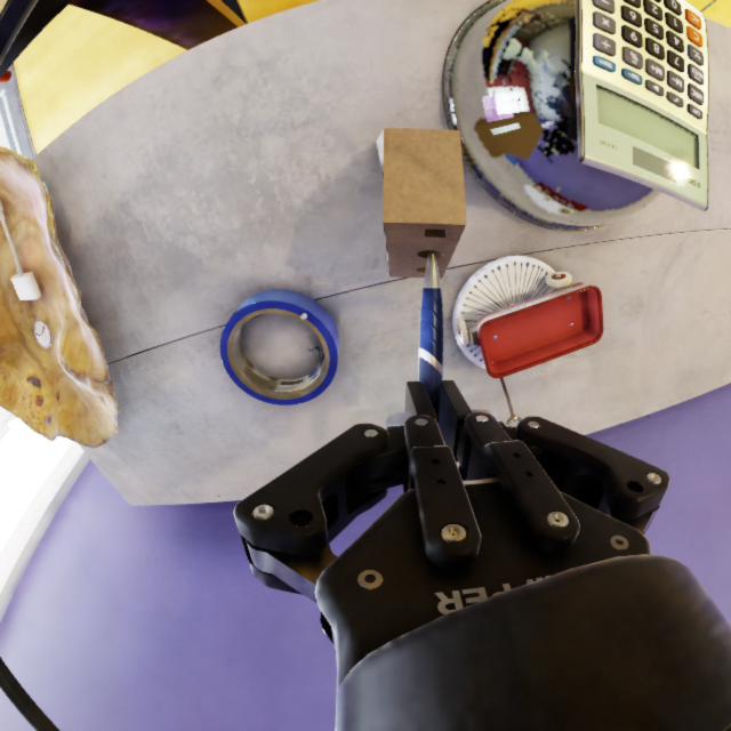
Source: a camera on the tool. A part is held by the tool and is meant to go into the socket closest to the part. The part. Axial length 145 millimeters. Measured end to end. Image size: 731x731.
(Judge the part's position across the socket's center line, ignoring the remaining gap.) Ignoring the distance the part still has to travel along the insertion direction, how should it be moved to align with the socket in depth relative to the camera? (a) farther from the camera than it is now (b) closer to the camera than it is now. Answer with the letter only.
a
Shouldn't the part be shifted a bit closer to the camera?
No
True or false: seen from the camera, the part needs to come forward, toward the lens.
False
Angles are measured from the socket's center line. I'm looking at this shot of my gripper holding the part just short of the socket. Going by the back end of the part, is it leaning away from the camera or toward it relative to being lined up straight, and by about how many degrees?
Away from the camera, 12°
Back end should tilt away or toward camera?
toward
